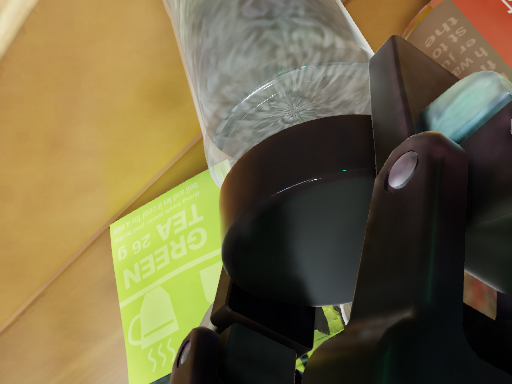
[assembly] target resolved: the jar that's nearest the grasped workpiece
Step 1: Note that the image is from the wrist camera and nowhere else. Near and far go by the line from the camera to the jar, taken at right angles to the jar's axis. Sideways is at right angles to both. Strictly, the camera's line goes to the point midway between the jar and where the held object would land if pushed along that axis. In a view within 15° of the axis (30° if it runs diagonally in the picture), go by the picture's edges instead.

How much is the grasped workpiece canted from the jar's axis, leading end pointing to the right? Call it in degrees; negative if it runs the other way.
8

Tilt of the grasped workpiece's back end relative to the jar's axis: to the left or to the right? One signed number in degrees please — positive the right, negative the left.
-8

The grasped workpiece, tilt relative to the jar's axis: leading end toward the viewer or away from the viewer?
away
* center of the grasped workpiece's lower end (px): x=330, y=198
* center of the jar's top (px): x=310, y=149
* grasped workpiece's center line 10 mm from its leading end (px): x=339, y=240
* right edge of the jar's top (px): x=407, y=105
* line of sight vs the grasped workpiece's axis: 53°
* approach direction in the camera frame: [-0.26, -0.79, 0.56]
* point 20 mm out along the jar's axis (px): x=344, y=225
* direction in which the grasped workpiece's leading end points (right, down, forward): [-0.08, -0.77, 0.63]
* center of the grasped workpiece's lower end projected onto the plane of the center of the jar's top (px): x=308, y=150
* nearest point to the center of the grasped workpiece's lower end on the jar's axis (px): x=331, y=197
